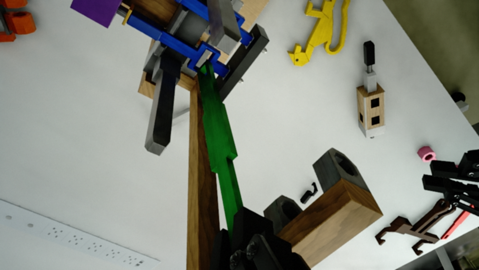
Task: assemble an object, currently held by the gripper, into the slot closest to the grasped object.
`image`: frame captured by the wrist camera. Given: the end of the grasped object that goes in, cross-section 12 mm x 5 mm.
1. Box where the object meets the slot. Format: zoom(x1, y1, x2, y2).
zoom(150, 10, 250, 110)
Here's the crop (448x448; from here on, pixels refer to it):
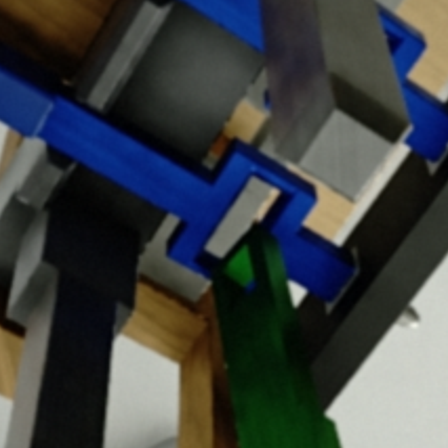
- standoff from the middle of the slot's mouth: 0.9 mm
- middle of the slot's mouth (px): (242, 228)
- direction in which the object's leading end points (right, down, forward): [-0.18, -0.65, 0.74]
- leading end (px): (241, 244)
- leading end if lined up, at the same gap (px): (242, 231)
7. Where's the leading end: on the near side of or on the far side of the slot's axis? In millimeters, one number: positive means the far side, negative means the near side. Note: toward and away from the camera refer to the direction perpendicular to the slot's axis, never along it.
2.4
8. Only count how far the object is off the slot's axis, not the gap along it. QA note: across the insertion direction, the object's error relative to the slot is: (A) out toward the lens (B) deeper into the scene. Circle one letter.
B
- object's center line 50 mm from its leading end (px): (278, 421)
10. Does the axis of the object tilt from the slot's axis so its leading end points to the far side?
no
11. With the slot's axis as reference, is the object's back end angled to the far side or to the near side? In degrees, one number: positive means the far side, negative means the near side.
3
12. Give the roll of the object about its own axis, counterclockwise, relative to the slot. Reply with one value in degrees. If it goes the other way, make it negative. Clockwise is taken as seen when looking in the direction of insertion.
-7
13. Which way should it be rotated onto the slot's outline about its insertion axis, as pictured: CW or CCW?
CCW
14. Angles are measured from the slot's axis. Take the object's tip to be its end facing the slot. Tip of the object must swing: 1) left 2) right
2
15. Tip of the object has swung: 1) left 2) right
1
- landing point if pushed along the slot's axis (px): (241, 241)
